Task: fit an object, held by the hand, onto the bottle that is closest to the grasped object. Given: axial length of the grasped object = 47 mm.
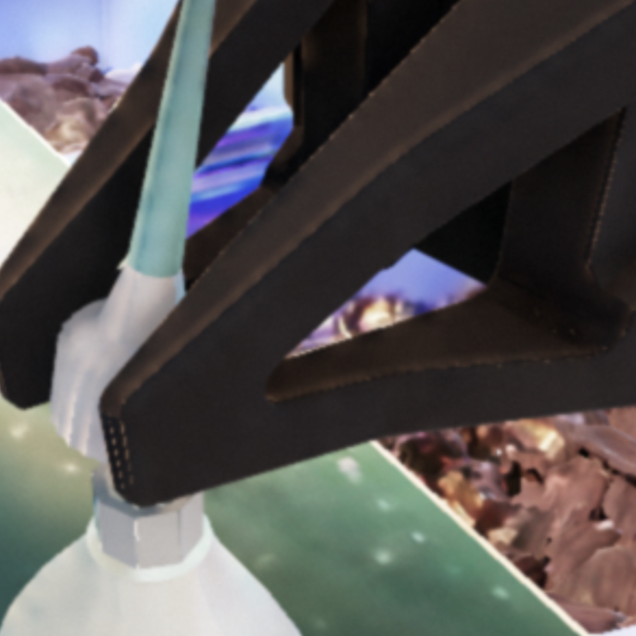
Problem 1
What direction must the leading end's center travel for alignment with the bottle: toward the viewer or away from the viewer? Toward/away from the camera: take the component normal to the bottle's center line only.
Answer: Away

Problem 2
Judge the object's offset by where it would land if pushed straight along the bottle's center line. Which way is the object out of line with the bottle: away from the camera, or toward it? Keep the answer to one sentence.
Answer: It is out of line toward the camera.

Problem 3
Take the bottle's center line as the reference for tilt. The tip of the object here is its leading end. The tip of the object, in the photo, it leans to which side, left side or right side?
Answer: left

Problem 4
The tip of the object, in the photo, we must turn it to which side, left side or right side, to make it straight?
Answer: right

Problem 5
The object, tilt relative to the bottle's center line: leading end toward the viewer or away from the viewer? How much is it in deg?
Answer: 1° toward

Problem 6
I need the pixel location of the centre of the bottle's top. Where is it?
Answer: (146, 478)

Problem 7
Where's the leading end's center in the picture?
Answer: (127, 420)

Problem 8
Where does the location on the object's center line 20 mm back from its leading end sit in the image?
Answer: (157, 249)

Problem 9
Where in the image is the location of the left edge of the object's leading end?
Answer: (49, 412)

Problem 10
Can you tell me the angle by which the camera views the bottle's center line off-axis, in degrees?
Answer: 48

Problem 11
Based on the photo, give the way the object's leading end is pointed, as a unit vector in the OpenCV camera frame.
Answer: [-0.13, 0.85, 0.51]

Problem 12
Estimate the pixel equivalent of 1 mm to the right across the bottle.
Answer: 9.1

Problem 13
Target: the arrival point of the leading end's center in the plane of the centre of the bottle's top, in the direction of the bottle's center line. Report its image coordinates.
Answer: (131, 490)

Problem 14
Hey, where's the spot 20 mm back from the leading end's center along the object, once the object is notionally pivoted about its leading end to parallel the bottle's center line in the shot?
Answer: (119, 250)

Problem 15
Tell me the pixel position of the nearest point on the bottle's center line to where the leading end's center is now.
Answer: (144, 409)
